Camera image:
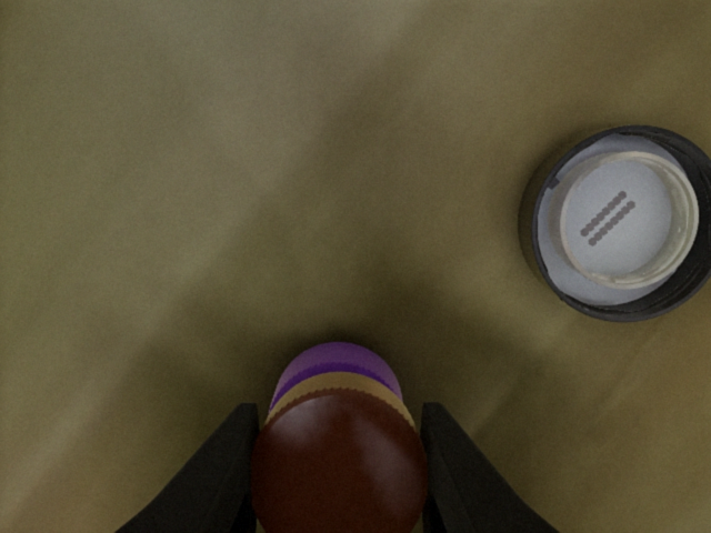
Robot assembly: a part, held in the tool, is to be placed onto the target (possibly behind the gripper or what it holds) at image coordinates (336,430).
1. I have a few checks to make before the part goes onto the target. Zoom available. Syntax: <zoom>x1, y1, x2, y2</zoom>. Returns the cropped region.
<zoom>160, 193, 500, 533</zoom>
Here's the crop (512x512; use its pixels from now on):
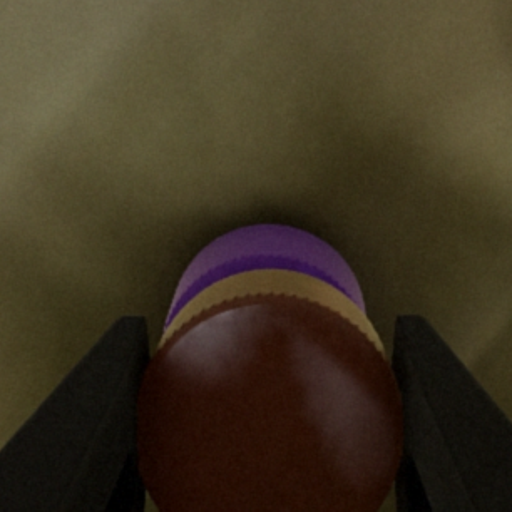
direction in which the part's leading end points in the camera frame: [-0.01, 0.01, 1.00]
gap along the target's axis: 23.1 mm
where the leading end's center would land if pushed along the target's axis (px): (275, 317)
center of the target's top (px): (265, 357)
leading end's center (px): (270, 387)

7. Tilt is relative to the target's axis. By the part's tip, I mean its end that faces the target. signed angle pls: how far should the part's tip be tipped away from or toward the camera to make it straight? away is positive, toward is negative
-10°

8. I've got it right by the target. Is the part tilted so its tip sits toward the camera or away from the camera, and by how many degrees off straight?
Tip away from the camera, 10°

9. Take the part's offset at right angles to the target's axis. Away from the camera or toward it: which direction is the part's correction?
Away from the camera.

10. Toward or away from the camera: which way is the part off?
Toward the camera

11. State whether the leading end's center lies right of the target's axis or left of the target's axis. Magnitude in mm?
right, 1.0 mm

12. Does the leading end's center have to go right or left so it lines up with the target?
left
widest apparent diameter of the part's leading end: 240 px
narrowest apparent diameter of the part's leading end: 237 px
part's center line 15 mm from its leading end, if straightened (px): (267, 450)
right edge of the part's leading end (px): (389, 395)
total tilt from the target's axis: 10°
